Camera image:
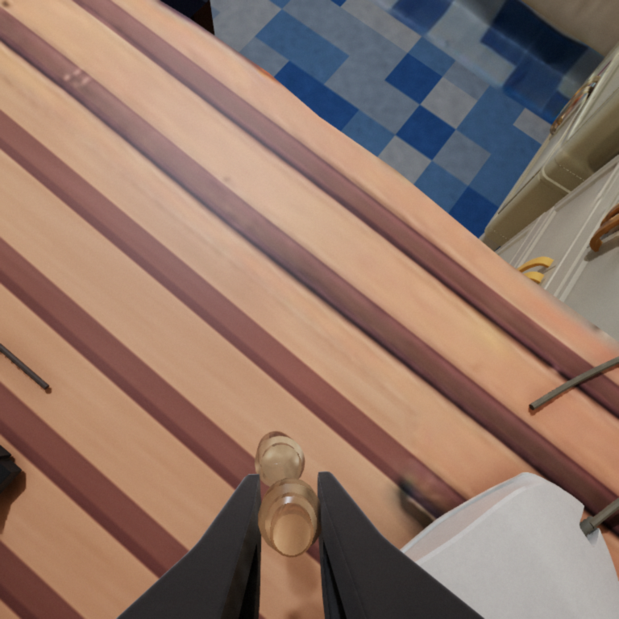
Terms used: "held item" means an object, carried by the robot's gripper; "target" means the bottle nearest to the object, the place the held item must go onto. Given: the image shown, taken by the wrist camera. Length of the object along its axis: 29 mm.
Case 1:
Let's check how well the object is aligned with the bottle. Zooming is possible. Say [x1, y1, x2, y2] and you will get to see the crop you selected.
[160, 380, 380, 600]
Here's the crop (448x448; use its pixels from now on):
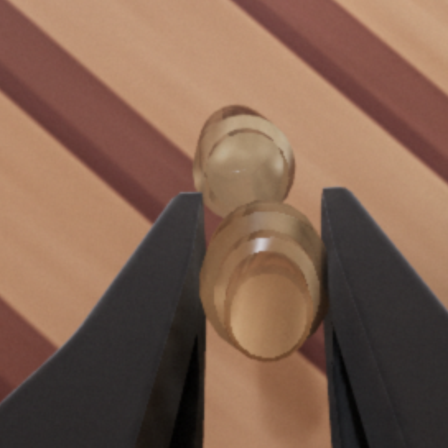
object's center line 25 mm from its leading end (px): [267, 305]
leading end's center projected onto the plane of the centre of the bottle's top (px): [263, 254]
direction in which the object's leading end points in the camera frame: [-0.05, 0.26, 0.96]
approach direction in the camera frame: [-0.09, 0.23, 0.97]

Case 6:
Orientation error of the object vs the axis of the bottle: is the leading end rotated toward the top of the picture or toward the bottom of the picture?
down
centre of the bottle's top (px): [247, 175]
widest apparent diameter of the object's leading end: 127 px
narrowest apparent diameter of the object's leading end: 117 px
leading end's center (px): [265, 262]

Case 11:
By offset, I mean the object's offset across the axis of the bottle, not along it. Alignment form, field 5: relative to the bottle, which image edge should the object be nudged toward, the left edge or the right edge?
Left edge

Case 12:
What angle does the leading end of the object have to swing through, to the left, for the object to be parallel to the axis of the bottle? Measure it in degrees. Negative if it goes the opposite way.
2

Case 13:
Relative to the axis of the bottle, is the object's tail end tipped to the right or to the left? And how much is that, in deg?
left, 2 degrees
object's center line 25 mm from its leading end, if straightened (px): [277, 313]

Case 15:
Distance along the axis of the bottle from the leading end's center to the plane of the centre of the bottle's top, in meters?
Can't tell exactly when looking along the axis: roughly 0.0000 to 0.0140 m. A side view would help.

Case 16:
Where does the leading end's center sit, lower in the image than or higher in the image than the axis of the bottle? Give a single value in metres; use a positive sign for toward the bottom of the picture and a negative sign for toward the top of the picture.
0.0093

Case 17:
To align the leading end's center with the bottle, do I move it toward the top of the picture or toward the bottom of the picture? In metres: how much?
up, 0.0093 m
